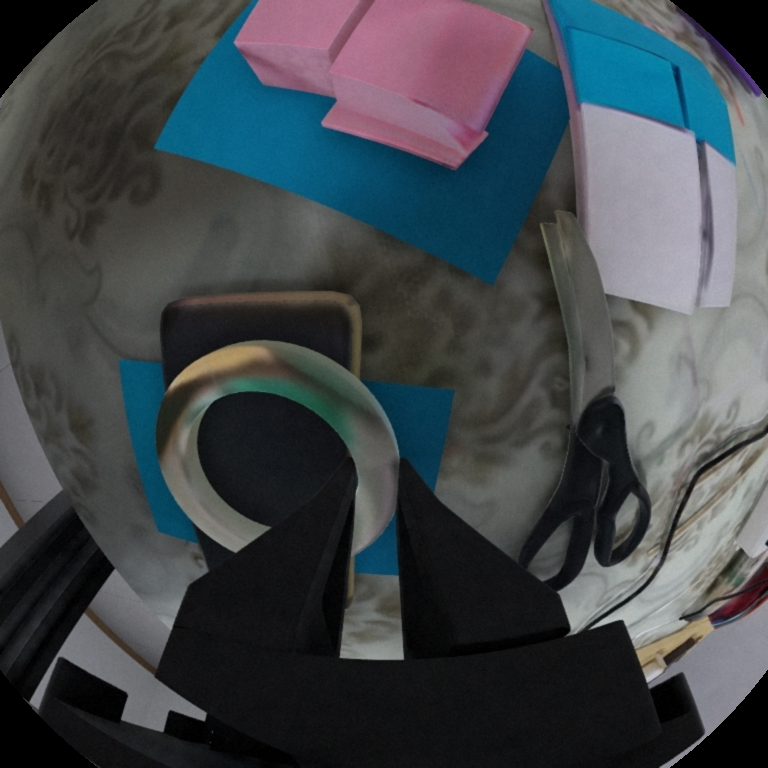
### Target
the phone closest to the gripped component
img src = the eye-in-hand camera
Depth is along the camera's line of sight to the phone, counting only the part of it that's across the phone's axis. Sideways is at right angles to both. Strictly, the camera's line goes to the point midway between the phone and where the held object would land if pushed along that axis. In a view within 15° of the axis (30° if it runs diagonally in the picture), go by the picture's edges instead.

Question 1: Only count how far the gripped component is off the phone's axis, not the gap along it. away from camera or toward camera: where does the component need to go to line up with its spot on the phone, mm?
away from camera, 24.6 mm
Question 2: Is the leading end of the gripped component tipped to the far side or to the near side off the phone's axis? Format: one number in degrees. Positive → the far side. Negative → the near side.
1
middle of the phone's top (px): (257, 497)
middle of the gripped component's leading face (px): (273, 465)
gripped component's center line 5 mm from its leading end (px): (269, 472)
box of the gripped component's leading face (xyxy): [168, 340, 398, 552]
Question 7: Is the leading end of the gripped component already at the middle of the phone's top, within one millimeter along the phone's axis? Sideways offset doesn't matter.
no
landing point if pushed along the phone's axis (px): (277, 457)
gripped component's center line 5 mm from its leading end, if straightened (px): (269, 472)
